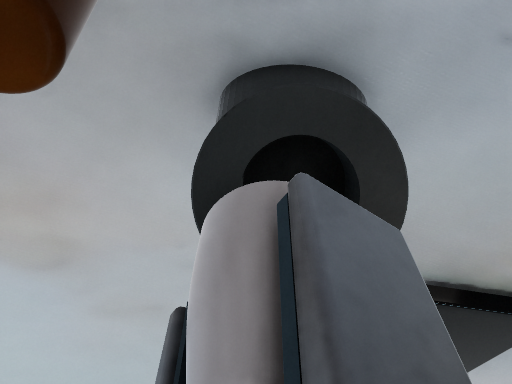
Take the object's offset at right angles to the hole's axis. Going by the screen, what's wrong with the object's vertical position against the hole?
It's low

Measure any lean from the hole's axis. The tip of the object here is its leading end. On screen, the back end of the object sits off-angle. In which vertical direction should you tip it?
Up

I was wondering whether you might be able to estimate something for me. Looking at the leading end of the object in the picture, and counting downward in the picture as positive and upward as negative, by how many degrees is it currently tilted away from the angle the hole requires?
-24.5°

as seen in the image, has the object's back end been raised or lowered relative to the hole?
it's been lowered.

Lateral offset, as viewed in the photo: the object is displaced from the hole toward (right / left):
Left

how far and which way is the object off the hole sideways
7.1 mm left
